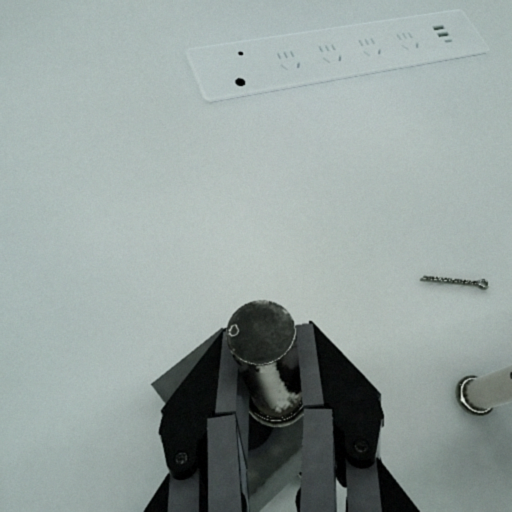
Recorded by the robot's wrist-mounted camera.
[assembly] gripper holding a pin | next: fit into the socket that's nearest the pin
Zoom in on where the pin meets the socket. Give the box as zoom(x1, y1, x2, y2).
zoom(160, 240, 420, 500)
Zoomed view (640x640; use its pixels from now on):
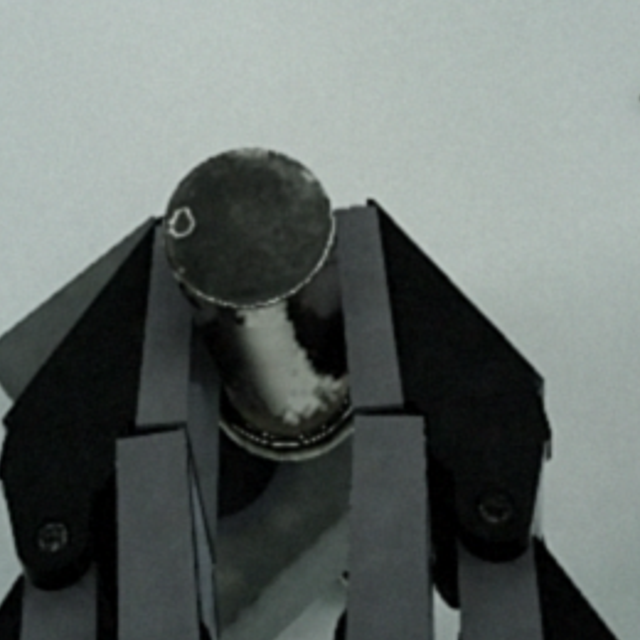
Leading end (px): x=289, y=378
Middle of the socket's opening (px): x=207, y=443
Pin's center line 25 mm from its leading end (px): x=276, y=330
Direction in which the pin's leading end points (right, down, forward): [0.11, 0.51, 0.85]
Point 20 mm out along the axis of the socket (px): x=191, y=407
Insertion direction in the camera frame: [0.12, 0.57, 0.81]
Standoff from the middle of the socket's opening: 33.4 mm
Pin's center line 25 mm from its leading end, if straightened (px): x=274, y=318
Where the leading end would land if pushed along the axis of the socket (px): x=304, y=441
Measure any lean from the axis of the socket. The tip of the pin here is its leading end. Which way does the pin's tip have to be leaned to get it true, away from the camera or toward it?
Toward
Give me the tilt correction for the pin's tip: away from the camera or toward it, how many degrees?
Toward the camera, 4°
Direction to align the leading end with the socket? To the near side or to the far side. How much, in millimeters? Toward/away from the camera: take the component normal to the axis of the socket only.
Far side, 6.2 mm
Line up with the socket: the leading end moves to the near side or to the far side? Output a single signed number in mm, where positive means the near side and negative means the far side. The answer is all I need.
-6.2
